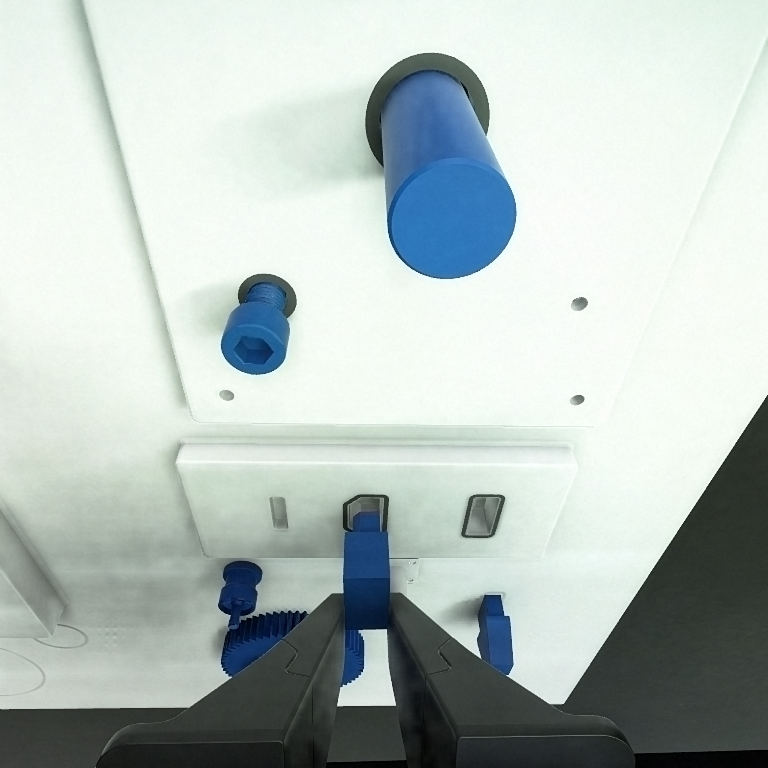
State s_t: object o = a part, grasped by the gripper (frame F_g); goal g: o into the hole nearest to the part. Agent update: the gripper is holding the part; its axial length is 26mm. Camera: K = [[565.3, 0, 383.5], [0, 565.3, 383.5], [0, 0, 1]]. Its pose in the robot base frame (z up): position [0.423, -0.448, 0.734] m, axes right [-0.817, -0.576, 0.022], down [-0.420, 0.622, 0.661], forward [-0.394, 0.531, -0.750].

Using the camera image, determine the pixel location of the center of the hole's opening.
(366, 517)

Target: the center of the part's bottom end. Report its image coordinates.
(366, 531)

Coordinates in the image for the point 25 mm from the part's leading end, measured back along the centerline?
(366, 601)

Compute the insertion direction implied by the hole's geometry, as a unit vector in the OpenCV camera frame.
[-0.02, -0.66, 0.75]

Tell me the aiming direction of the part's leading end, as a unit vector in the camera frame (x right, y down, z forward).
[-0.03, -0.52, 0.85]

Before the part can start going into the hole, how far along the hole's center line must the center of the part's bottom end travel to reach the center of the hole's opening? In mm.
6.4 mm

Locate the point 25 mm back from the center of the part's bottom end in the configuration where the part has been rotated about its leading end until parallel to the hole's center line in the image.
(366, 610)

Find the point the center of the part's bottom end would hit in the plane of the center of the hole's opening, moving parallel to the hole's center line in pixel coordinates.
(366, 513)

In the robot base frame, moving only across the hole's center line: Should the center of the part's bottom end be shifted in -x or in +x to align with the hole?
-x

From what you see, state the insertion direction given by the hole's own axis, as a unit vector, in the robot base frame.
[0.00, 0.00, -1.00]

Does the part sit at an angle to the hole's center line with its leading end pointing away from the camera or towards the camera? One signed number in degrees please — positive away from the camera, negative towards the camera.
10

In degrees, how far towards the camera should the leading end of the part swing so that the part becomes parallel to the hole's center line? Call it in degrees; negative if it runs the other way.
10

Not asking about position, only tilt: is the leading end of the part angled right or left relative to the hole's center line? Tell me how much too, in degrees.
0°

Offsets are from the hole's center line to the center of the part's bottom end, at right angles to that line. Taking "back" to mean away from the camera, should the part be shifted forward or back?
back

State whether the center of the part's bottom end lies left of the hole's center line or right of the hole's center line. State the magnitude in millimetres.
right, 0.1 mm

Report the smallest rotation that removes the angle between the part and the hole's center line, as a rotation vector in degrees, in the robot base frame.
[-8, -5, 0]

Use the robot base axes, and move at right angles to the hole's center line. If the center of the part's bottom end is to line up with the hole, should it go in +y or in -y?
+y
